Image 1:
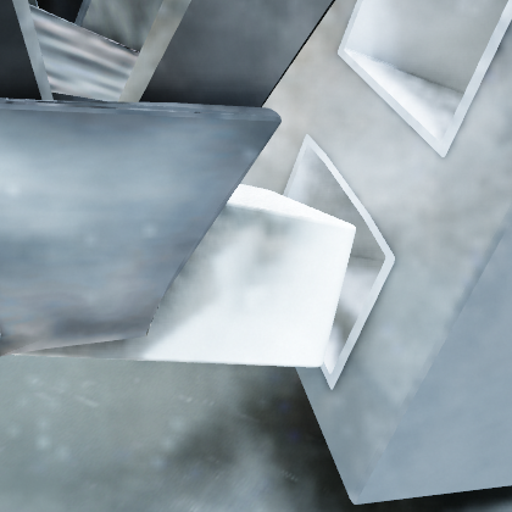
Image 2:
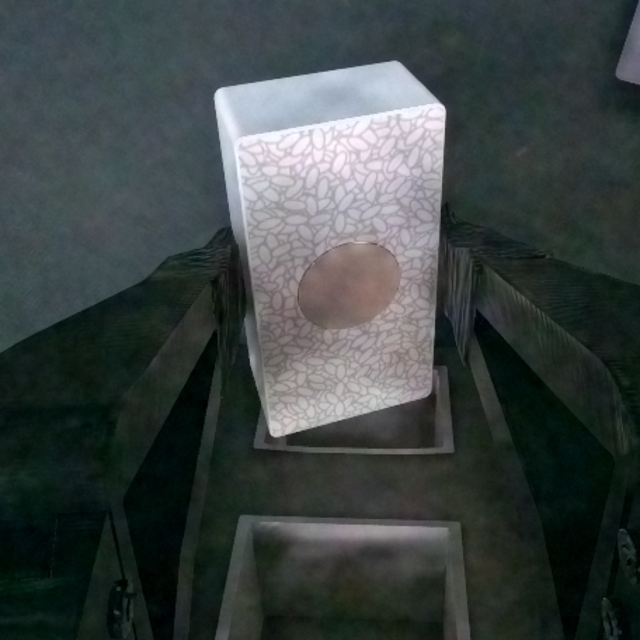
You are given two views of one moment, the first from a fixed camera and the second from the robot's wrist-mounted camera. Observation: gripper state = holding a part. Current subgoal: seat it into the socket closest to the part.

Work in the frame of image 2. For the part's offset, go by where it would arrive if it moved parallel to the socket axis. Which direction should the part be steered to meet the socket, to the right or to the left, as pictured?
It should be steered to the right.

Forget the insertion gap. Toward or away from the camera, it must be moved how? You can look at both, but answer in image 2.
Toward the camera

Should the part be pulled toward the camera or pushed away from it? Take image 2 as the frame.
pulled

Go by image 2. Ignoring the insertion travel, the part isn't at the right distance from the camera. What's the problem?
It's too far from the camera.

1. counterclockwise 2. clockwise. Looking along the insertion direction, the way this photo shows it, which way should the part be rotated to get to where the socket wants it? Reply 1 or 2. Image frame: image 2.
2

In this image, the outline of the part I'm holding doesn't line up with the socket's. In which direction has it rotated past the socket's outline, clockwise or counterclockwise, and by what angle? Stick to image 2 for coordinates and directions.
Counterclockwise, 21°.

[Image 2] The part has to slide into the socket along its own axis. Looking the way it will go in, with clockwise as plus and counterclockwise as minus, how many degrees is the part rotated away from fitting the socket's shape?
-21°
